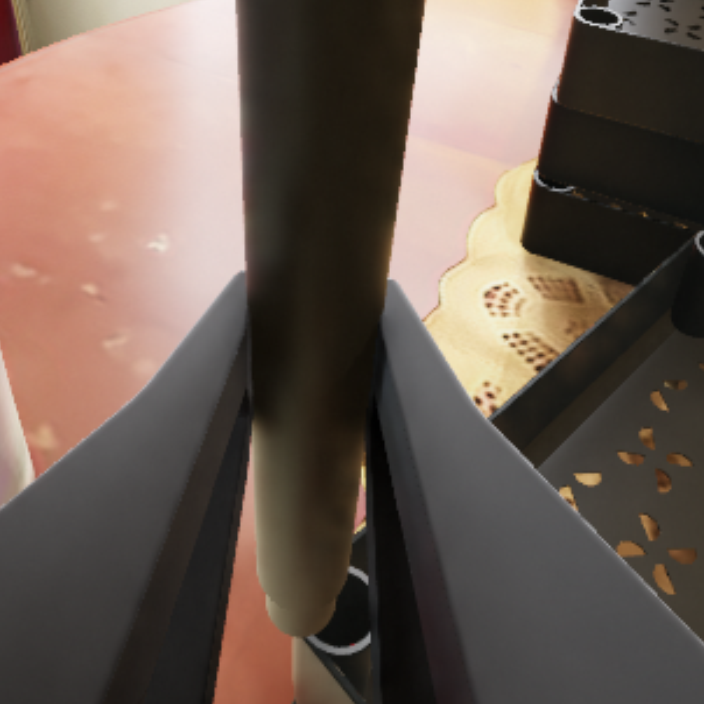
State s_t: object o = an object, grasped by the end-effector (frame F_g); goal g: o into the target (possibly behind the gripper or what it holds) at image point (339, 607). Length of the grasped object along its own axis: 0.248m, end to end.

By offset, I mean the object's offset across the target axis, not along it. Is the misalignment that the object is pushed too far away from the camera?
No
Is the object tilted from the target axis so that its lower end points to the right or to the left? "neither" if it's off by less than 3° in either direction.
neither
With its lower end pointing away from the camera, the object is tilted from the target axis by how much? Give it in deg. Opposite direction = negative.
+6
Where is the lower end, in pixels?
(301, 599)
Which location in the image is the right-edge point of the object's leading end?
(335, 604)
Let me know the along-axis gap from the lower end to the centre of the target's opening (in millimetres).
6 mm
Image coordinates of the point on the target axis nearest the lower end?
(341, 593)
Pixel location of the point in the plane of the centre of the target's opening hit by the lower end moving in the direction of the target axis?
(299, 614)
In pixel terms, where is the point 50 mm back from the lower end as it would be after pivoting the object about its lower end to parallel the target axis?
(313, 441)
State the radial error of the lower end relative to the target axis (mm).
8 mm
